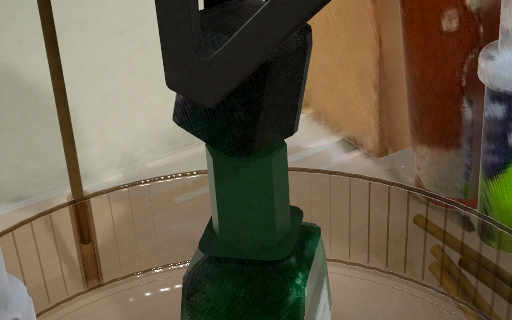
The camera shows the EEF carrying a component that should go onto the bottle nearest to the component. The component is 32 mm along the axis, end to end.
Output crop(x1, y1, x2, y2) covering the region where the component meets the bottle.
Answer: crop(130, 30, 300, 200)
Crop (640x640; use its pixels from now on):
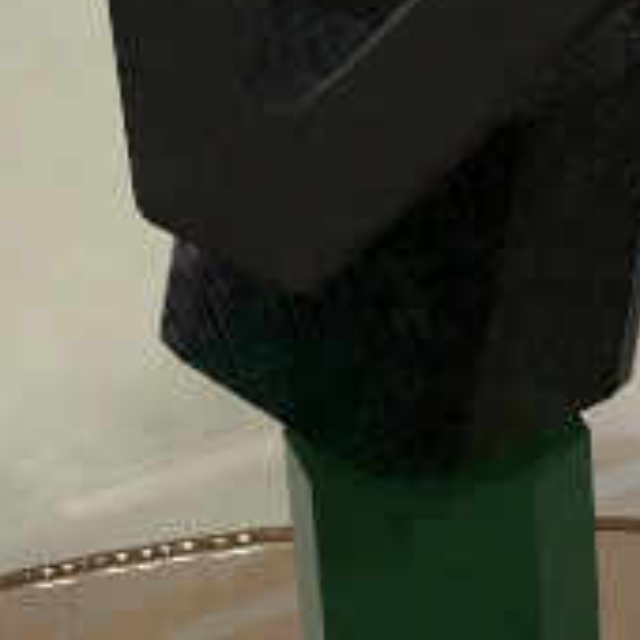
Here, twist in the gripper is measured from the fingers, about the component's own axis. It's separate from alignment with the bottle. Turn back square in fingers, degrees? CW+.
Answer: -23°
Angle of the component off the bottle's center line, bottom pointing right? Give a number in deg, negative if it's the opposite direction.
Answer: -12
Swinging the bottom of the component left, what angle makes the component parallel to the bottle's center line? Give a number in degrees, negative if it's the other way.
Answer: -12
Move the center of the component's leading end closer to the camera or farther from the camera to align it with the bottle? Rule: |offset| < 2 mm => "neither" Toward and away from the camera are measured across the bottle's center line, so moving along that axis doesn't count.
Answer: neither
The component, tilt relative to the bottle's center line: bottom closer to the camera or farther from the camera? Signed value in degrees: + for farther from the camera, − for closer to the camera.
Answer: 4
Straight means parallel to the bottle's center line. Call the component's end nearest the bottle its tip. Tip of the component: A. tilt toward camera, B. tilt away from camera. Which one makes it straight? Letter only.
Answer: A
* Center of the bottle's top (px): (435, 429)
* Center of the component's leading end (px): (396, 349)
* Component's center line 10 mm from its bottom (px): (415, 236)
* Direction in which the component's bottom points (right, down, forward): [-0.15, 0.83, 0.54]
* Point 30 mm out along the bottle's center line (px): (409, 73)
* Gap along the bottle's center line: 7 mm
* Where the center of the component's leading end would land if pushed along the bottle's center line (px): (402, 423)
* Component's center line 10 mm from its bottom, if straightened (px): (387, 232)
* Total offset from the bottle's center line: 3 mm
